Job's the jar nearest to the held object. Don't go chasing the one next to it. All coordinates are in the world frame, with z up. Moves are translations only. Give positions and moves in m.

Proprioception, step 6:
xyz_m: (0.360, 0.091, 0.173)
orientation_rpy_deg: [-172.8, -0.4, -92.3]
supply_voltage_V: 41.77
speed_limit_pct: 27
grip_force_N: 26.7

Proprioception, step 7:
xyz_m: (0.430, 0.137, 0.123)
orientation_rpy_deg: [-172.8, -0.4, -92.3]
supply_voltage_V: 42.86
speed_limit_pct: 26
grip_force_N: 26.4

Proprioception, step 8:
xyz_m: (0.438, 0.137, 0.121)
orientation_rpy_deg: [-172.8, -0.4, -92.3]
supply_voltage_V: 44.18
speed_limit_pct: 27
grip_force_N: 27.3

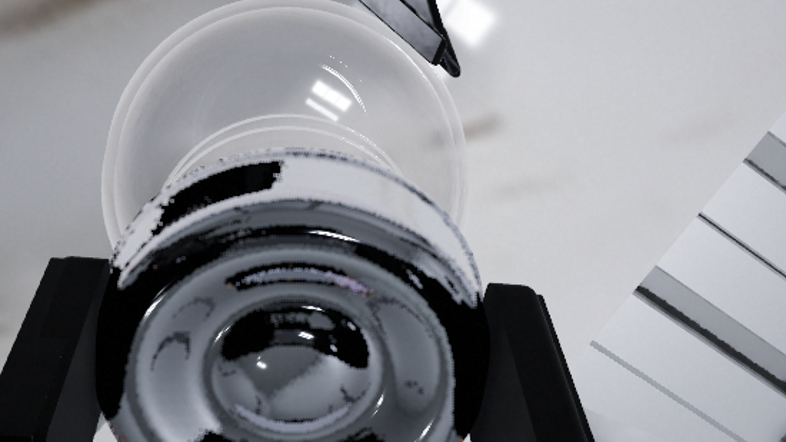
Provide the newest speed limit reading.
27%
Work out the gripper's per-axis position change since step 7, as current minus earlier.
(0.008, 0.000, -0.002)
